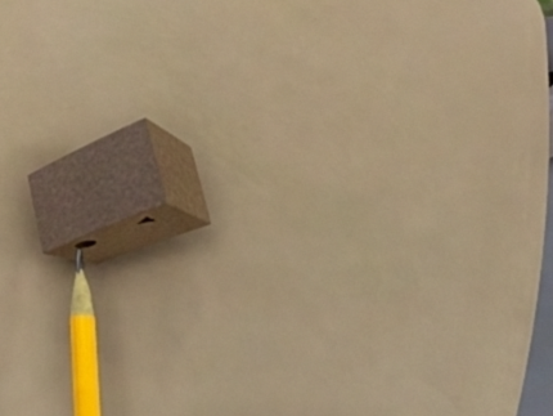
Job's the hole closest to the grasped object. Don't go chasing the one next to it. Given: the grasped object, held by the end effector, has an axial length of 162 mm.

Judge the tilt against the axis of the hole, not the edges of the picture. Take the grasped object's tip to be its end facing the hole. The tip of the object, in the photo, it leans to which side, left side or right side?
right

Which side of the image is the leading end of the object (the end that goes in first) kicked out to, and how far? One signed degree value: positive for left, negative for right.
-7°

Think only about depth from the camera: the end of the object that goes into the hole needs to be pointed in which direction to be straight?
Toward the camera

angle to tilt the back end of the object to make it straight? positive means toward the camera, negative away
-15°

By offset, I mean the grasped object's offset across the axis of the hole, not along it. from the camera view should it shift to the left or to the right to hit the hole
to the right

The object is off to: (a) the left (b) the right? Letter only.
a

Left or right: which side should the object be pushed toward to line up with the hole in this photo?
right
